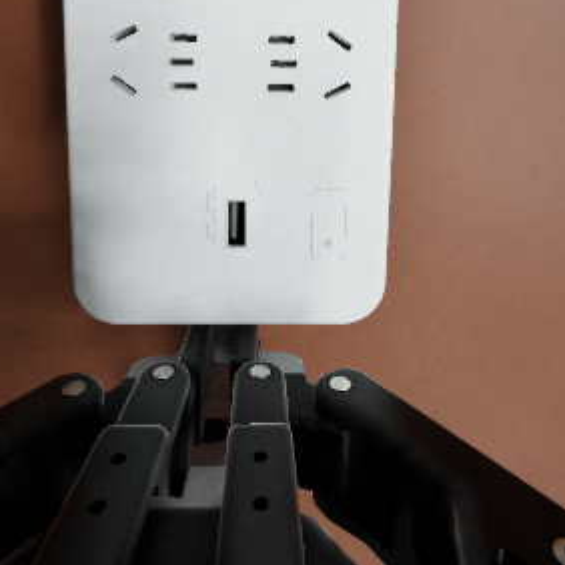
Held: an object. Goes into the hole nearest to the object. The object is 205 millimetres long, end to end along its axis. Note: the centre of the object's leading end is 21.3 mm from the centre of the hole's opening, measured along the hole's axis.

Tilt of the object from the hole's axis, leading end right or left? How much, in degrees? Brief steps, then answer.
Leading end at (226, 355)
50 mm back along its center line: (226, 201)
If it were straight, that would be at (229, 200)
The difference has a component of 2.8 px left
At about 3.31 px/mm, that's 2.8 / 3.31 = 0.8 mm
Its back end leans asin(0.8 / 50) = 1° that way, so its leading end points right
Answer: Right, 1°
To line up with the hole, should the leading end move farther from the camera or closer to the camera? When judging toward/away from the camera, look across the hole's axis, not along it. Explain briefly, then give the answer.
Leading end at (226, 355), hole at (210, 430)
Gap along the axis ≈ 21.3 mm
Pushed straight in, it lands at (224, 418)
Its miss has a component of 10.9 px farther from the camera
Scale that way ≈ 2.41 px/mm
Offset = 10.9 / 2.41 = 4.5 mm
Answer: Closer
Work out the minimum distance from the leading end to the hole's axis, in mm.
6.4 mm
